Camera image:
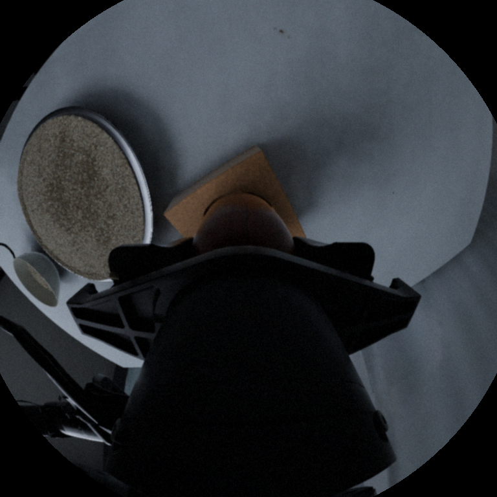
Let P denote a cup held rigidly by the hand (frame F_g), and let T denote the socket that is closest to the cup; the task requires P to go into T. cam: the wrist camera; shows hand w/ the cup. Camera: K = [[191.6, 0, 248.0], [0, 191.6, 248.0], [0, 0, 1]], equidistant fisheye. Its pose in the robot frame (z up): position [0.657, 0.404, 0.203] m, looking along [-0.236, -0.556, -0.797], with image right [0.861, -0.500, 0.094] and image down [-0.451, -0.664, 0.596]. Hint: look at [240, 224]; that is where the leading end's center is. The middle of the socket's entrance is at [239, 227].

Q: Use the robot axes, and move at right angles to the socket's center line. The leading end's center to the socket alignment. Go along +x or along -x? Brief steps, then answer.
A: Move right ≈ -0.7 mm, along [0.90, -0.44, 0.00]
Move farther from the camera ≈ 8.0 mm, along [-0.44, -0.90, 0.00]
x: -0.7 × 0.9 + 8.0 × -0.44 = -4.2 mm
=> -x
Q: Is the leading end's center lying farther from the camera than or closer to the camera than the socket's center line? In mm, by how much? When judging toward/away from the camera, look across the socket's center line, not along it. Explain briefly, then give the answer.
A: Leading end at [240, 224], socket at [239, 227]
Gap along the axis ≈ 8.4 mm
Pushed straight in, it lands at [239, 220]
Its miss has a component of 7.3 px closer to the camera
Scale that way ≈ 0.91 px/mm
Offset = 7.3 / 0.91 = 8.0 mm
=> closer, 8.0 mm
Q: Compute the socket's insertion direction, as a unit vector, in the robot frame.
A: [0.00, 0.00, -1.00]
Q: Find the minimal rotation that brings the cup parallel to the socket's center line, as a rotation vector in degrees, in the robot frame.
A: [-3, 2, 0]
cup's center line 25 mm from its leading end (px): [241, 242]
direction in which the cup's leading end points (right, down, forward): [-0.08, -0.64, 0.76]
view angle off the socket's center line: 31 deg
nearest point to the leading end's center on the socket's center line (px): [240, 232]
